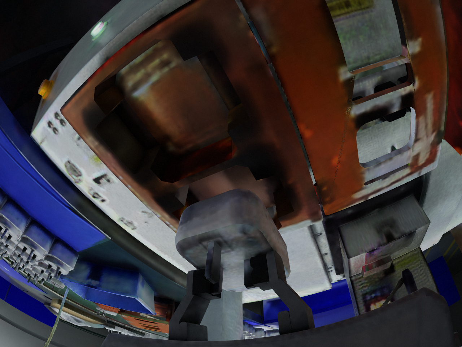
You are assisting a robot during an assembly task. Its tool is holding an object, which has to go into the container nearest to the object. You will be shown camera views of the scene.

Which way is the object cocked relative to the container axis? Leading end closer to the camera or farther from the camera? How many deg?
farther, 5°
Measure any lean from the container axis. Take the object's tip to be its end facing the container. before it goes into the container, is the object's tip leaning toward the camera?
no
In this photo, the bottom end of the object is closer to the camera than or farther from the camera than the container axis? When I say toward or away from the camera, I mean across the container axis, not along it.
closer
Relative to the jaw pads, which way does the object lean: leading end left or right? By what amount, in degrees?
0°
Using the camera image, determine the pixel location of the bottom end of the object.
(238, 231)
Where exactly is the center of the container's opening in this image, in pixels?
(232, 213)
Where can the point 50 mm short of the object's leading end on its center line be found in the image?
(237, 295)
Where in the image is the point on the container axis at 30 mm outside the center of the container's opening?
(232, 244)
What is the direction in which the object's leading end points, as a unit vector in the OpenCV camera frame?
[0.03, -0.58, 0.81]
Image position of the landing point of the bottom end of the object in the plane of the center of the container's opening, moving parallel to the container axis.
(237, 208)
